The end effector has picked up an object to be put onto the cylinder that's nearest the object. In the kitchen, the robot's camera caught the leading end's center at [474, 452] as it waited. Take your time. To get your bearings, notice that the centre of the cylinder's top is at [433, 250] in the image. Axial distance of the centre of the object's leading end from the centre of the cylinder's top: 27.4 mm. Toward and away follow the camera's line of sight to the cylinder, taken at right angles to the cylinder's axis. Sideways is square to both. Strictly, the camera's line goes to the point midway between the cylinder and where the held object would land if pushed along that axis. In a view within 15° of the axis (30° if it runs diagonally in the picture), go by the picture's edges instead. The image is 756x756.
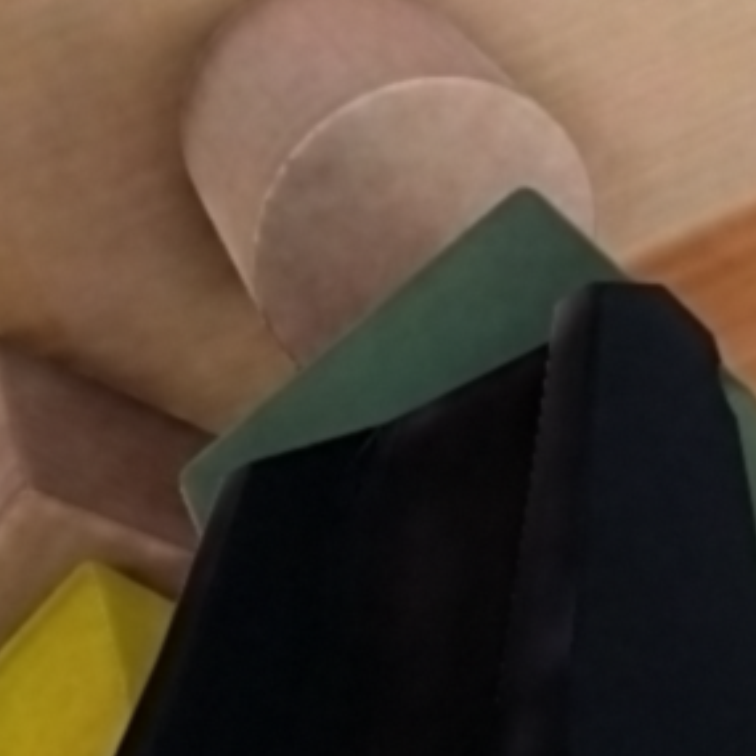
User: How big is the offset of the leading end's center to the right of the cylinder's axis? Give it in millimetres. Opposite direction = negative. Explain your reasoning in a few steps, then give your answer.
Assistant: Leading end at [474, 452], cylinder at [433, 250]
Gap along the axis ≈ 27.4 mm
Pushed straight on, it lands at [355, 276]
Its miss has a component of 79.1 px to the left
Scale that way ≈ 12.74 px/mm
Offset = 79.1 / 12.74 = 6.2 mm
Answer: -6.2
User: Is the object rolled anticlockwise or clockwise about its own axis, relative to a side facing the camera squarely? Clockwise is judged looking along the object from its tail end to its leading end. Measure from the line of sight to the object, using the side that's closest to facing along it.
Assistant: Anticlockwise
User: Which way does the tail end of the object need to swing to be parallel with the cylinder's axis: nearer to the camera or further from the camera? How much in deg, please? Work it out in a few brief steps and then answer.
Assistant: Leading end at [474, 452]
10 mm back along its center line: [529, 533]
If it were straight, that would be at [530, 534]
The difference has a component of 1.5 px nearer to the camera
At about 12.55 px/mm, that's 1.5 / 12.55 = 0.1 mm
Its tail end leans asin(0.1 / 10) = 1° that way, so its leading end points further from the camera
Answer: Further, 1°
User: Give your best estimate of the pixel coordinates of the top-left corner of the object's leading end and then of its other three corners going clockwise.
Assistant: [166, 475], [530, 170], [733, 432], [425, 693]
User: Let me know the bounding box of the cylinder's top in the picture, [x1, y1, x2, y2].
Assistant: [252, 77, 598, 406]
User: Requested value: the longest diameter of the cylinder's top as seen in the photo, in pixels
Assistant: 360 px
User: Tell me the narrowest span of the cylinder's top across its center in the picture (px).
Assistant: 312 px
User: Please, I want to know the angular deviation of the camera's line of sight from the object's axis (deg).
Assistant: 37°
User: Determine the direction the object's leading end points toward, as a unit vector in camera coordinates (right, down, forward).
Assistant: [-0.43, -0.47, 0.77]
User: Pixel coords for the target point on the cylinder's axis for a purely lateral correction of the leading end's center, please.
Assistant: [566, 417]
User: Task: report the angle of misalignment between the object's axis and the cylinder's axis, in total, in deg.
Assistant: 1°
